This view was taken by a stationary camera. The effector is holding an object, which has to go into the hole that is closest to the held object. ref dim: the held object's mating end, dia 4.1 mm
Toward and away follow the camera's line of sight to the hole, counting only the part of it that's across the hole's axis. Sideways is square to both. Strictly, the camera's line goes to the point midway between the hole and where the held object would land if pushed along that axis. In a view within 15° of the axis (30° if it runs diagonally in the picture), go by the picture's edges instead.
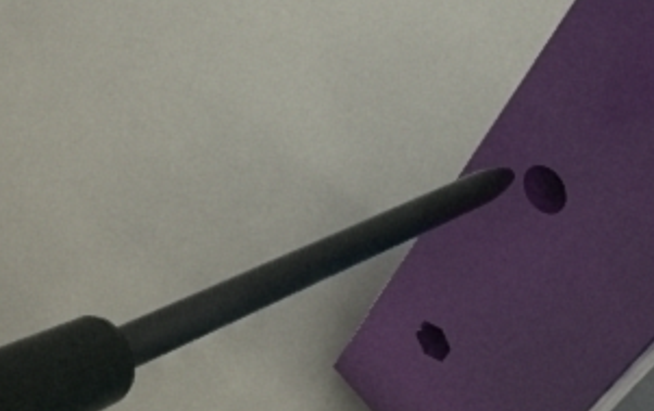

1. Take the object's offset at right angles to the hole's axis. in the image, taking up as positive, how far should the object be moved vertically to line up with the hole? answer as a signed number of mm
-4.0 mm
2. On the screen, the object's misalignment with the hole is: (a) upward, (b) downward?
(a) upward
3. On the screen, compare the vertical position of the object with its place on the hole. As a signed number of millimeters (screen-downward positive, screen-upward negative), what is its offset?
-4.0 mm
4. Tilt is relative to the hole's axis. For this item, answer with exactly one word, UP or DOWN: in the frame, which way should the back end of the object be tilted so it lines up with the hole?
DOWN
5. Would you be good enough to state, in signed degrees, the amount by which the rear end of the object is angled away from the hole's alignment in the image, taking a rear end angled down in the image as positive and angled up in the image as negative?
-4°
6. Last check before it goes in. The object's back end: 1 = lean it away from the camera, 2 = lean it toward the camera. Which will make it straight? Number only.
1
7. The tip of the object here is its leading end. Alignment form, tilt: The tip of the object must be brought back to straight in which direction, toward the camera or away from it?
The tip must be brought back 7° toward the camera.
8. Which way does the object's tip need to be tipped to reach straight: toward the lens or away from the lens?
Toward the lens, by 7°.
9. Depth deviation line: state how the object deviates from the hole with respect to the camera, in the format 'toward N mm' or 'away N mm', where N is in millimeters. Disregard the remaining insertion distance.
toward 5.4 mm
